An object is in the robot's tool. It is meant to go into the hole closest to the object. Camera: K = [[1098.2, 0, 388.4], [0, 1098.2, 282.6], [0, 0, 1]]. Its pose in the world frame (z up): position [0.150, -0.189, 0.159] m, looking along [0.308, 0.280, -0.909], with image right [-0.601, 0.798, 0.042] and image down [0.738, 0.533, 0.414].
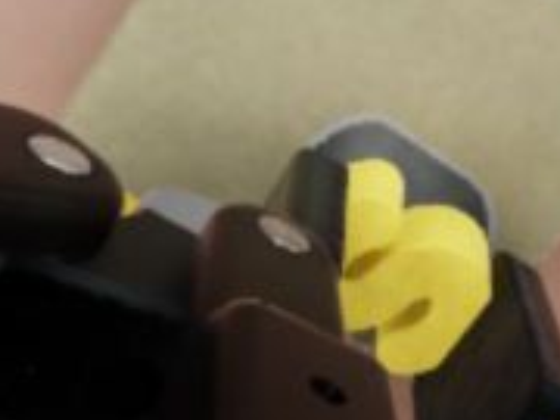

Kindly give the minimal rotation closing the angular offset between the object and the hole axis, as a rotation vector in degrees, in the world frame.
[1, -8, 0]

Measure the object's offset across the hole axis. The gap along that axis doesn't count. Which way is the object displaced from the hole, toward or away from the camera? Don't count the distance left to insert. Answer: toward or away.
away

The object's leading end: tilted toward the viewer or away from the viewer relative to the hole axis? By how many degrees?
Toward, 6.7 deg

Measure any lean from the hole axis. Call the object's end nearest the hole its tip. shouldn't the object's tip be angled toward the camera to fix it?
no
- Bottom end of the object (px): (390, 247)
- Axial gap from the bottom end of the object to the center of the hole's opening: 2.6 mm
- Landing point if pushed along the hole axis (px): (389, 239)

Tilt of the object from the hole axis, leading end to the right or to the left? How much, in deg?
Right, 5.3 deg

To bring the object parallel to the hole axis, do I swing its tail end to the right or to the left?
Right
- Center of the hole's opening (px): (387, 220)

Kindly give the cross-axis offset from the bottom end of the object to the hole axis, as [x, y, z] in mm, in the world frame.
[-1.9, -1.9, 0.0]

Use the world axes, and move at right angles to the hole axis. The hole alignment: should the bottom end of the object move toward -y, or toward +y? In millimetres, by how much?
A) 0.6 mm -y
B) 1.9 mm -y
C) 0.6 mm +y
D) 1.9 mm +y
B
